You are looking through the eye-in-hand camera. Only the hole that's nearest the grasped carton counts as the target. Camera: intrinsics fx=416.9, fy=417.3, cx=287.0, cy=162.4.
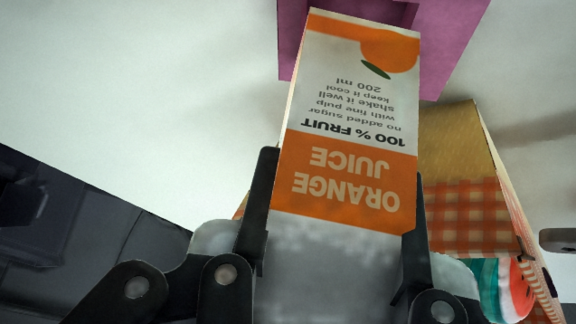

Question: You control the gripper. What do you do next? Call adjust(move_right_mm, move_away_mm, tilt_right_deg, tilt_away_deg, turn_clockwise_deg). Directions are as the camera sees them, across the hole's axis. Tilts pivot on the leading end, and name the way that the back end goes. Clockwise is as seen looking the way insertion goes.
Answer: adjust(0.0, 0.2, 0, 0, -8)
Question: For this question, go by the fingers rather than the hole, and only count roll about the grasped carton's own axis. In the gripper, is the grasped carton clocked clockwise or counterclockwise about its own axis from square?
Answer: Clockwise
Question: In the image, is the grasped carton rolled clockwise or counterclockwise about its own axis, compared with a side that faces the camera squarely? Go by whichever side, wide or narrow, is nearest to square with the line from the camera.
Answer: Clockwise
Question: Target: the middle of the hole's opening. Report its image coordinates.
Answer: (351, 40)
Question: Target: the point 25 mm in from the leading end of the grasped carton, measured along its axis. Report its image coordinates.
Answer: (342, 112)
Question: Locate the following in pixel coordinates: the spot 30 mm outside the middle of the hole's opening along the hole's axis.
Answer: (343, 103)
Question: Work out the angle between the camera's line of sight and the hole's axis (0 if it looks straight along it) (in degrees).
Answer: 46
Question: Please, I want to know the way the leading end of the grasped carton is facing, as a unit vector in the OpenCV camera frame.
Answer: [0.17, -0.88, 0.45]
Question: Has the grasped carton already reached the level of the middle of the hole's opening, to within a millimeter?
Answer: No
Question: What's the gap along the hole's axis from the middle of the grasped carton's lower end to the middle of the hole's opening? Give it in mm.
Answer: 9.2 mm
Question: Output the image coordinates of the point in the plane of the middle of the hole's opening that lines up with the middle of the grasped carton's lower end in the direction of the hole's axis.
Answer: (351, 39)
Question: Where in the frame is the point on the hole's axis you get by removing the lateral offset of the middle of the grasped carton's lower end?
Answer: (349, 58)
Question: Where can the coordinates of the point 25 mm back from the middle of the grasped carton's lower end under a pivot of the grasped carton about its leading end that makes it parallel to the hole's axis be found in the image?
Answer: (342, 112)
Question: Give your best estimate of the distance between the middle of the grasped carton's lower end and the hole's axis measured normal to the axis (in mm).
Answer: 0.2
